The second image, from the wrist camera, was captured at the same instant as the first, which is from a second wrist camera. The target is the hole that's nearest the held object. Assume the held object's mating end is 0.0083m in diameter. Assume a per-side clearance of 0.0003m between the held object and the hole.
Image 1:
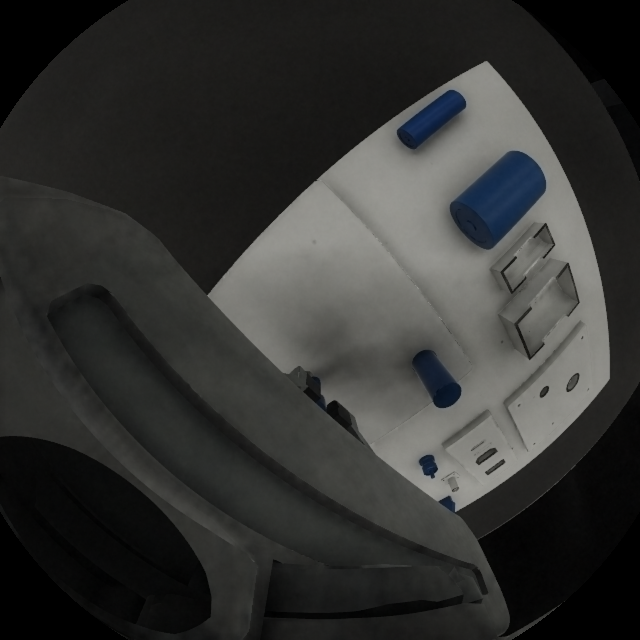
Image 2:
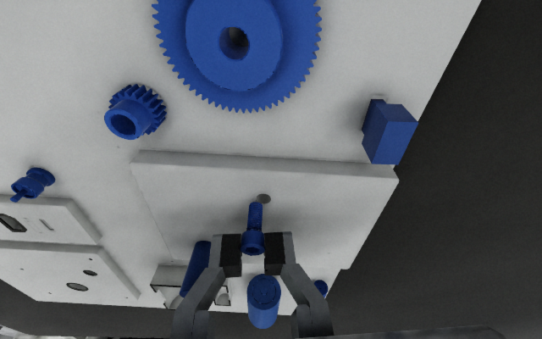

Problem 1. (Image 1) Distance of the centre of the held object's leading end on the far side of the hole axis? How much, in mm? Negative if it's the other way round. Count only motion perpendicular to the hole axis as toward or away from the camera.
1

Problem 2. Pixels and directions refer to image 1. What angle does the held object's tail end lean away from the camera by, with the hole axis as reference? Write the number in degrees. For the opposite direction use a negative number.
-4

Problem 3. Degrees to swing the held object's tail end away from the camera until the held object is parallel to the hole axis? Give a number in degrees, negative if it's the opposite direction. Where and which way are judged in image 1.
4
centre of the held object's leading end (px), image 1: (313, 382)
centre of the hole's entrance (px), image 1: (306, 377)
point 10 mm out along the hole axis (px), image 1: (304, 386)
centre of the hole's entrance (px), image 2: (263, 198)
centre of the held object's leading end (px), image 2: (255, 205)
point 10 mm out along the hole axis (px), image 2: (262, 211)
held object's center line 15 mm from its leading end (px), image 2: (254, 227)
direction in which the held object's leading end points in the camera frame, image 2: [0.01, -0.70, 0.72]
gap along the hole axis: 3 mm
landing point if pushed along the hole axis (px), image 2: (256, 201)
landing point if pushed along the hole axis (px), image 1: (313, 379)
